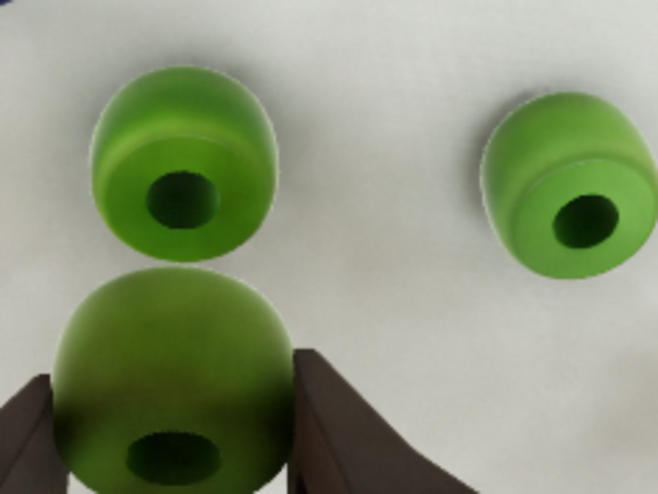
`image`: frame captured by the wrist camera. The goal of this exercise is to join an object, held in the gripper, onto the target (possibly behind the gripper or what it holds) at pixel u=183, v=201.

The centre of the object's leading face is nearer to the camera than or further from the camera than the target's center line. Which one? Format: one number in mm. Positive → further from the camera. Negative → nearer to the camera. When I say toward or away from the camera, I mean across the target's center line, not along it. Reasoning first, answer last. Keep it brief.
Leading end at (175, 331), target at (183, 201)
Gap along the axis ≈ 31.4 mm
Pushed straight on, it lands at (180, 177)
Its miss has a component of 24.5 px nearer to the camera
Scale that way ≈ 5.58 px/mm
Offset = 24.5 / 5.58 = 4.4 mm
So: -4.4
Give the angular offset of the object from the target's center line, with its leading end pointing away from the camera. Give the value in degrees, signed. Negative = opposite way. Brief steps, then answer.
If it were straight, the object would be seen about 44° from end-on
It's seen about 49° from end-on
Its back end leans 49 - 44 = 5° further from the camera, so its leading end points nearer to the camera
So: -5
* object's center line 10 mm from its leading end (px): (174, 398)
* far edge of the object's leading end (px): (174, 396)
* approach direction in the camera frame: [0.05, -0.69, 0.72]
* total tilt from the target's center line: 5 deg
